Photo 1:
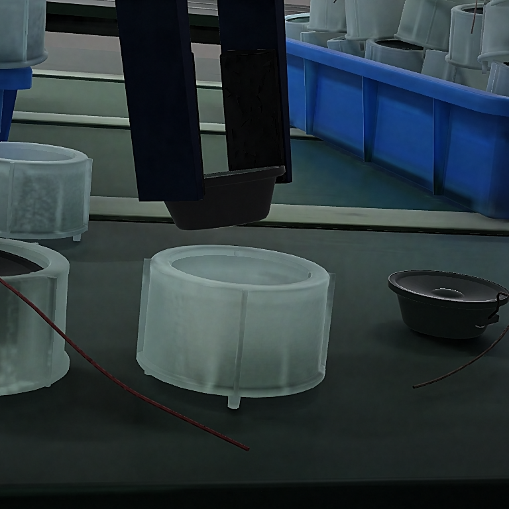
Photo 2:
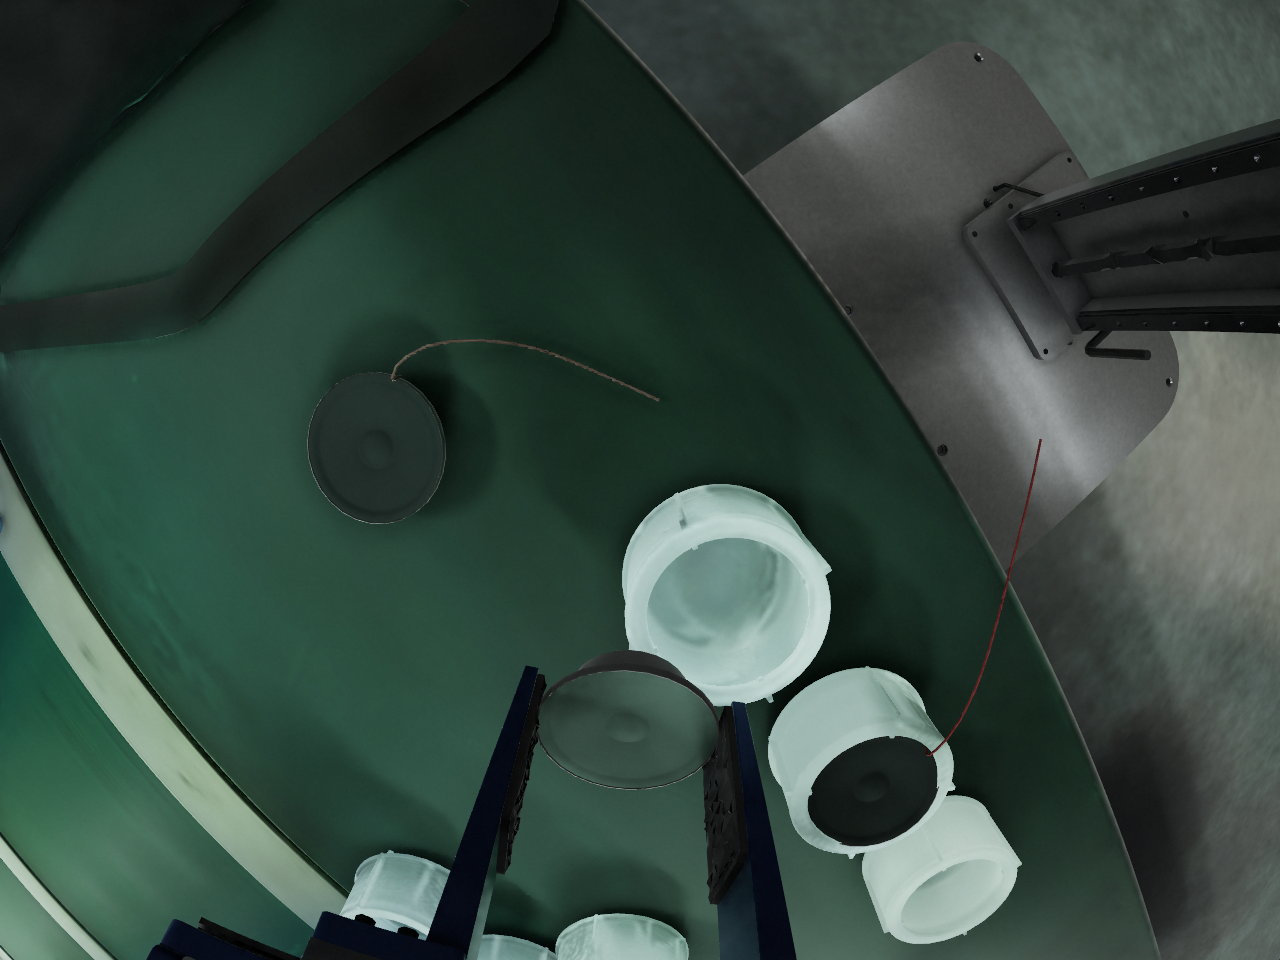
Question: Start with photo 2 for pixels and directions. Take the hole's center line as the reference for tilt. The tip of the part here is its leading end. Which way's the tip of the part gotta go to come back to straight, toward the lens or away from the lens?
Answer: Away
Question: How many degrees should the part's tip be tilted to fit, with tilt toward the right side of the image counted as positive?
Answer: -3°
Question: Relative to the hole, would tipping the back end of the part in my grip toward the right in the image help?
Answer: Yes
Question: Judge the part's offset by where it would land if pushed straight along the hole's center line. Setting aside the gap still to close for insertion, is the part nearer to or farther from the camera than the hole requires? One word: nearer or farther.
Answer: farther
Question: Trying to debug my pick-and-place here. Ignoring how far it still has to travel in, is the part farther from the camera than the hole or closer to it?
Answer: Farther
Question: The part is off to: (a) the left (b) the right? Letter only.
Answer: a
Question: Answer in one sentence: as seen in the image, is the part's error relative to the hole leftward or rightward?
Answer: Its error is leftward.
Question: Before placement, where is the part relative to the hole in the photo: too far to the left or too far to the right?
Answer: It's too far to the left.
